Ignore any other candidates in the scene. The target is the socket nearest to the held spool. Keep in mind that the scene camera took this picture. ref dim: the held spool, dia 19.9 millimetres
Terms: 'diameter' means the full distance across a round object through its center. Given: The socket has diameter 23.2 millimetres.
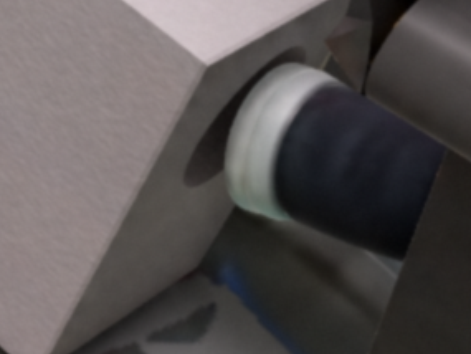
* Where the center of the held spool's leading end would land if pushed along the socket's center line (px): (245, 117)
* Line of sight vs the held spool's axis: 58°
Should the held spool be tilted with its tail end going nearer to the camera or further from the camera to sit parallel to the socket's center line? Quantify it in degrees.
20° further
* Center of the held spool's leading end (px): (269, 136)
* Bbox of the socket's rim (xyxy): [183, 45, 305, 187]
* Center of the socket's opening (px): (244, 118)
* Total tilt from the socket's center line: 26°
